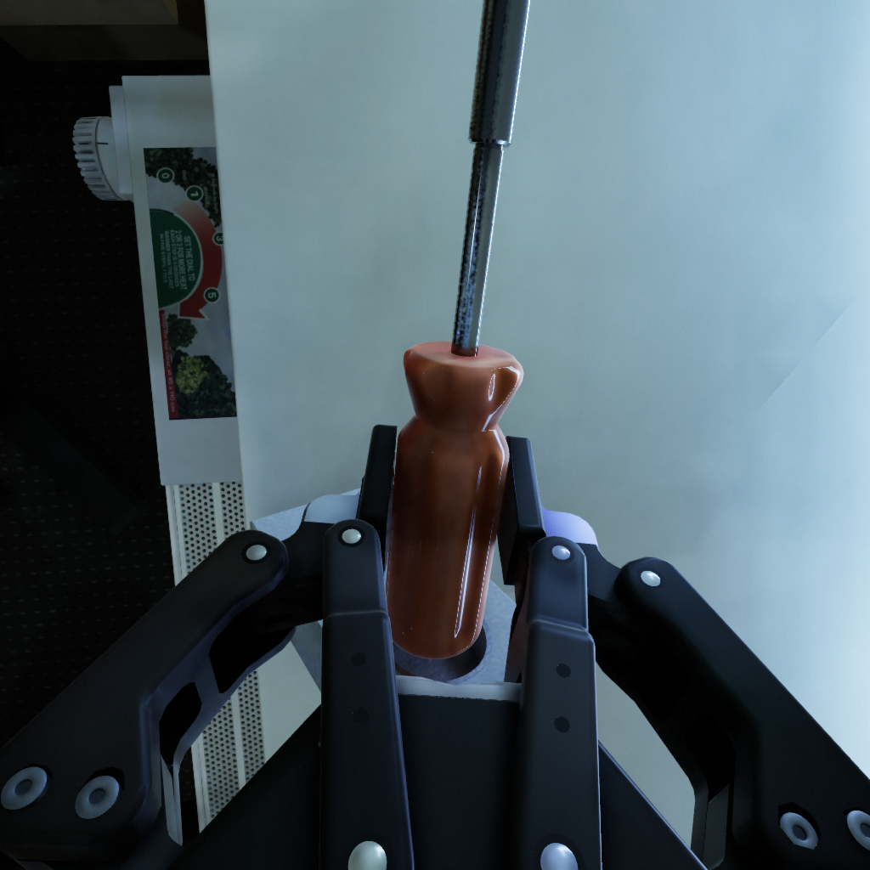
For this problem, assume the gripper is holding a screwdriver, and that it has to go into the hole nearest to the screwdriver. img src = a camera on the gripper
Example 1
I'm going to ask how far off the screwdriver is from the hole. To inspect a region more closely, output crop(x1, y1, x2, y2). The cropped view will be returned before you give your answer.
crop(210, 260, 690, 740)
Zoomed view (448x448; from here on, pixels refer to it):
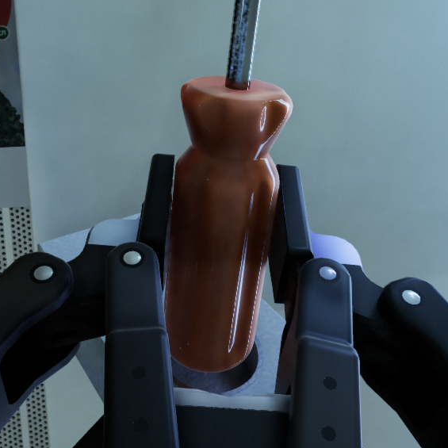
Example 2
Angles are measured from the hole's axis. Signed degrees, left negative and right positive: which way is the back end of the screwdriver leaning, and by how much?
-2°
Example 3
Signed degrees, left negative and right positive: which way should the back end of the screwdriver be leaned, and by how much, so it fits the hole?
+2°
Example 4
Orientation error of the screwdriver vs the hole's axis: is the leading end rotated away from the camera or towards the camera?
towards
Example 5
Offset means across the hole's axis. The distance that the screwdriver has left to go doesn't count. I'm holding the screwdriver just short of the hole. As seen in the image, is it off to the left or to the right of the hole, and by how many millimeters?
To the left, 1.8 mm
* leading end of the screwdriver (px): [206, 344]
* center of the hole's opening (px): [210, 350]
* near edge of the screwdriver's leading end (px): [200, 375]
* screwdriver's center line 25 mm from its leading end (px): [213, 281]
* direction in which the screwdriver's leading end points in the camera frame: [-0.10, 0.92, 0.38]
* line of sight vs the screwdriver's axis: 48°
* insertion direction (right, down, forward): [-0.11, 0.87, 0.49]
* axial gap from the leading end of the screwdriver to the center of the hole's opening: 2.7 mm
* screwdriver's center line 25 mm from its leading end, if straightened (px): [214, 287]
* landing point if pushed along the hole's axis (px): [205, 349]
